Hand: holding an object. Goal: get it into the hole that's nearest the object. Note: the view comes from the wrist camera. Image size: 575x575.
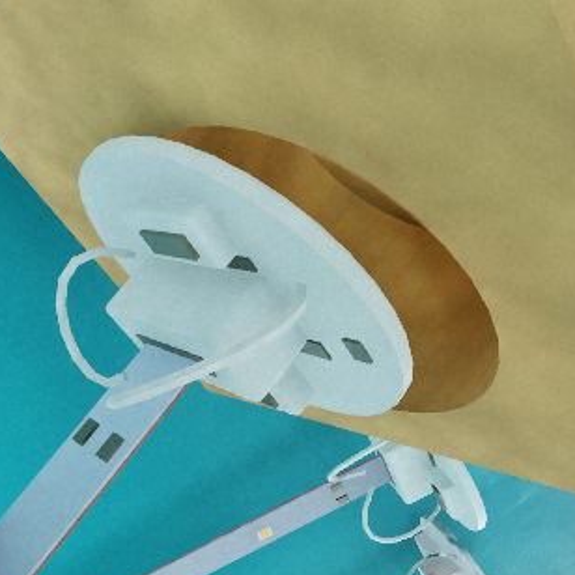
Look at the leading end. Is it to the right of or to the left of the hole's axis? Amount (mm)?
5.3 mm left
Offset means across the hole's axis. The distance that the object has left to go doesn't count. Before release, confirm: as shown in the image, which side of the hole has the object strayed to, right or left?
Left
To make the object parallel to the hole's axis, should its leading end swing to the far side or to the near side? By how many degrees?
3° to the far side
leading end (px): (236, 277)
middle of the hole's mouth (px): (293, 283)
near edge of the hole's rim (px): (379, 189)
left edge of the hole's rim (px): (138, 169)
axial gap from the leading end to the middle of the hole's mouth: 3.3 mm
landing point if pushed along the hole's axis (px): (253, 257)
